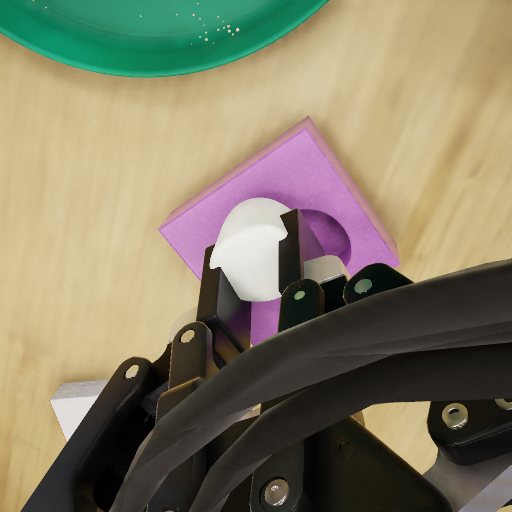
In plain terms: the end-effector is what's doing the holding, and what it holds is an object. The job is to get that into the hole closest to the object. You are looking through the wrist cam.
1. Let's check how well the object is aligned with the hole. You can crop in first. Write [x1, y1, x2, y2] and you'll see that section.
[100, 40, 410, 350]
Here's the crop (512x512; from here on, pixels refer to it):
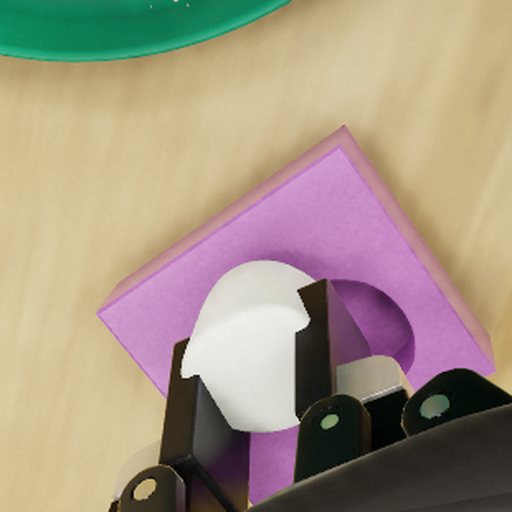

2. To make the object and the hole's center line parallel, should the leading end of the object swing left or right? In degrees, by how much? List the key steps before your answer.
Leading end at (274, 315)
20 mm back along its center line: (262, 353)
If it were straight, that would be at (263, 353)
The difference has a component of 0.5 px left
At about 4.95 px/mm, that's 0.5 / 4.95 = 0.1 mm
Its rear end leans asin(0.1 / 20) = 0° that way
So: 0°

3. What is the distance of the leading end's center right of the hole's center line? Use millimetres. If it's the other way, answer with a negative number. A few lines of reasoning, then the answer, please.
Leading end at (274, 315), hole at (345, 340)
Gap along the axis ≈ 6.1 mm
Pushed straight in, it lands at (278, 305)
Its miss has a component of 73.2 px left
Scale that way ≈ 4.41 px/mm
Offset = 73.2 / 4.41 = 16.6 mm
So: -16.6

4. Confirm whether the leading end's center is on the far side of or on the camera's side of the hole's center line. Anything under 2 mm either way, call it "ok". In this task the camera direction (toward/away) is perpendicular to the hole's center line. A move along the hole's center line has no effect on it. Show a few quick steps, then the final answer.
Leading end at (274, 315), hole at (345, 340)
Gap along the axis ≈ 6.1 mm
Pushed straight in, it lands at (278, 305)
Its miss has a component of 20.8 px towards the camera
Scale that way ≈ 4.05 px/mm
Offset = 20.8 / 4.05 = 5.1 mm
So: Camera's side
